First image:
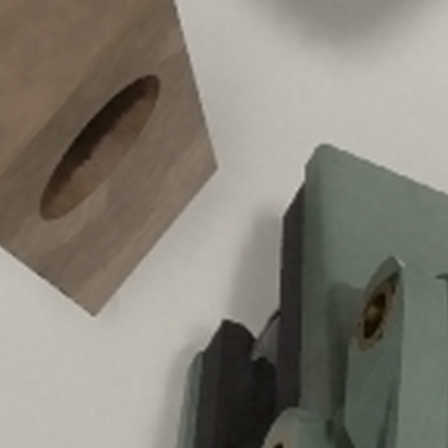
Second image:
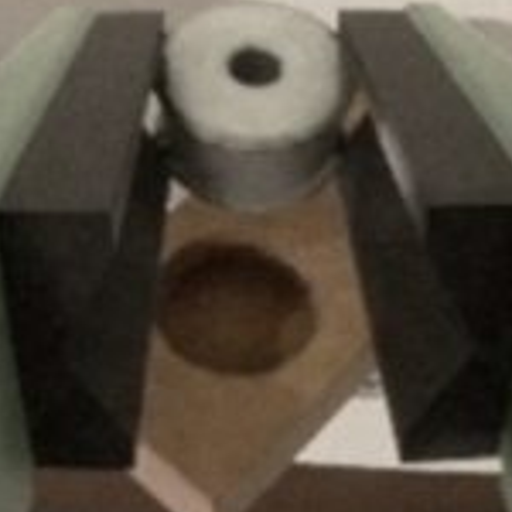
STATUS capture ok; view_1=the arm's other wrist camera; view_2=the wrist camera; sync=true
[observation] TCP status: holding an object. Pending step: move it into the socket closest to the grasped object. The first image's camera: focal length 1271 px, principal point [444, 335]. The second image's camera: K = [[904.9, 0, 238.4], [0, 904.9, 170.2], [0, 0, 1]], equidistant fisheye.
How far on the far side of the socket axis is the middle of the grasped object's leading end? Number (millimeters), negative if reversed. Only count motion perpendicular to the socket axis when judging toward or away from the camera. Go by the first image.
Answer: +2.6

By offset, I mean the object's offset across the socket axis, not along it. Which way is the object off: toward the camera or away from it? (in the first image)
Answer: Away from the camera, 2.6 mm.

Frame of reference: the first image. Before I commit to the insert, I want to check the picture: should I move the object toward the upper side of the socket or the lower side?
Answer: Move it toward the lower side in the picture.

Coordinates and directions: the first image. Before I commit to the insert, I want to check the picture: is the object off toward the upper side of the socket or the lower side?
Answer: It's off toward the upper side in the picture.

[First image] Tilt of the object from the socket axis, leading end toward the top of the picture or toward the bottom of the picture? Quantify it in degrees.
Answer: Up, 1°

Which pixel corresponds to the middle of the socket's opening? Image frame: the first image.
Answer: [101, 148]

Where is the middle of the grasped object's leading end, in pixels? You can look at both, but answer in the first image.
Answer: [297, 291]

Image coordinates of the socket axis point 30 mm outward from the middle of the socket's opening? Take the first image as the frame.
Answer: [280, 289]

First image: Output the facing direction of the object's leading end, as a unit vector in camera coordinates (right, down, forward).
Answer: [-0.78, -0.63, -0.01]

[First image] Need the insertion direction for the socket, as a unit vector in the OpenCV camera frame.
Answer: [-0.79, -0.62, -0.03]

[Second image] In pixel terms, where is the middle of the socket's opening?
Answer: [236, 299]

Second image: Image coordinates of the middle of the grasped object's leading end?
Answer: [250, 136]

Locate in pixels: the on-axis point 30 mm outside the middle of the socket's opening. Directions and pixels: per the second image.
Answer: [244, 164]

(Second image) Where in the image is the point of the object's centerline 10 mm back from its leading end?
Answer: [254, 76]

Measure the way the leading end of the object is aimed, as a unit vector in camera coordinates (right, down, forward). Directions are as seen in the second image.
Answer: [-0.03, 0.61, 0.79]

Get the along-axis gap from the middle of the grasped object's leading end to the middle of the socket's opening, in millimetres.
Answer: 31.6 mm

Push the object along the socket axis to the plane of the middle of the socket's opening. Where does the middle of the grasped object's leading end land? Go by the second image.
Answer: [240, 282]

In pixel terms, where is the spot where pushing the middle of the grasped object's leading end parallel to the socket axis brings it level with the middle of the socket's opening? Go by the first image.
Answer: [111, 144]
